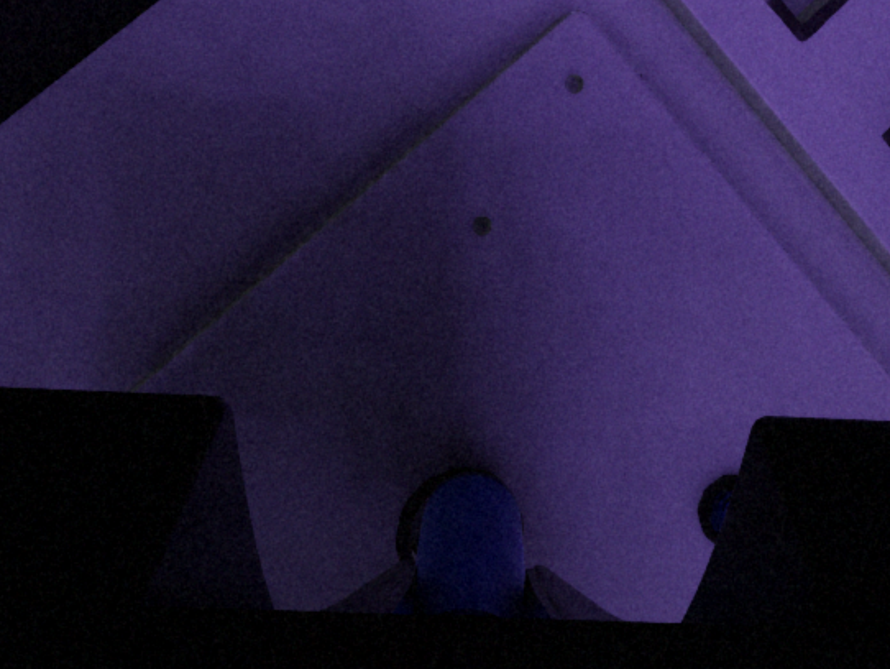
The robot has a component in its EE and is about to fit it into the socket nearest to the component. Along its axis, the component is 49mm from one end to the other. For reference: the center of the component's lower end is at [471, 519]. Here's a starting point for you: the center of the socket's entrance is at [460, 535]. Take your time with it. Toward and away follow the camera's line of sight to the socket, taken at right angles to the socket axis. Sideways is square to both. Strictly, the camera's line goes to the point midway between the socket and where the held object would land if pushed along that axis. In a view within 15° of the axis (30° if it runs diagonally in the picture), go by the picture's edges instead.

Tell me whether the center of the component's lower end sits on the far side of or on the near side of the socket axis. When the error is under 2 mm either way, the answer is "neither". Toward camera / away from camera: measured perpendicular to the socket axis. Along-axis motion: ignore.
near side
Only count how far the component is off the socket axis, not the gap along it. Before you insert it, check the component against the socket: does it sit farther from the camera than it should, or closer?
Closer
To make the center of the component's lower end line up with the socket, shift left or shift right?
left
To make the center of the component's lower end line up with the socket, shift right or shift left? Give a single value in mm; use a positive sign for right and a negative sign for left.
-2.8
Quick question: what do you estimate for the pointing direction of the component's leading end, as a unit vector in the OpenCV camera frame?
[-0.04, 0.01, 1.00]
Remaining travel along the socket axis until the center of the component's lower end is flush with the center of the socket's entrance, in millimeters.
7.9 mm
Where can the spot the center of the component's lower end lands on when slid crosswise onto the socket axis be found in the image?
[467, 550]
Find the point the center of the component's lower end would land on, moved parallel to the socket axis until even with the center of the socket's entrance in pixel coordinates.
[464, 505]
